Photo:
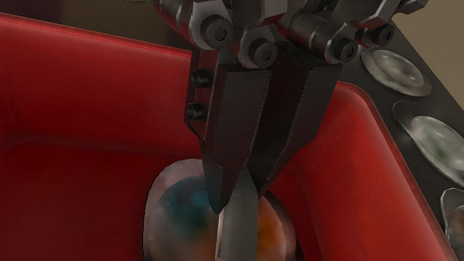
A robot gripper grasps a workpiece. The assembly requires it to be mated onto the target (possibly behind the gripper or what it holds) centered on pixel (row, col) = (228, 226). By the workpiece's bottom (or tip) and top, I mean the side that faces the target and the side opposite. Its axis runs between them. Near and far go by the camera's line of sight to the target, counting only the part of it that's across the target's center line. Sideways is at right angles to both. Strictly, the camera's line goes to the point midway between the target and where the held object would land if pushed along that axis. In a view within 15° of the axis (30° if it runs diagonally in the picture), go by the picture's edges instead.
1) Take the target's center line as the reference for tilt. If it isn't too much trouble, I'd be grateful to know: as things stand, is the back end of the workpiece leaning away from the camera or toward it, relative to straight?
Toward

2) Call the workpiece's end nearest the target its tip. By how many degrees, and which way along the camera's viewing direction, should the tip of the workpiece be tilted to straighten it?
5° toward the camera

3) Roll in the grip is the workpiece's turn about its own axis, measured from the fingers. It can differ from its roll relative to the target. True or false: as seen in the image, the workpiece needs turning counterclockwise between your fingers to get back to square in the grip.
True

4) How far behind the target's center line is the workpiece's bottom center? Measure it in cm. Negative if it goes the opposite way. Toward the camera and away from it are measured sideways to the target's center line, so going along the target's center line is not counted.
-0.02

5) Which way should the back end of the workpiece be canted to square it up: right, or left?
It should be canted left.

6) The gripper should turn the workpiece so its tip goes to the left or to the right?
So the tip goes to the right.
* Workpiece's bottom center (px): (233, 218)
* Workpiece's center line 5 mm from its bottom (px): (238, 214)
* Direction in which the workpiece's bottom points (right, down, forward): [-0.35, 0.53, 0.77]
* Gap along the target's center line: 0.88 cm
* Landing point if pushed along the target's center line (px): (226, 229)
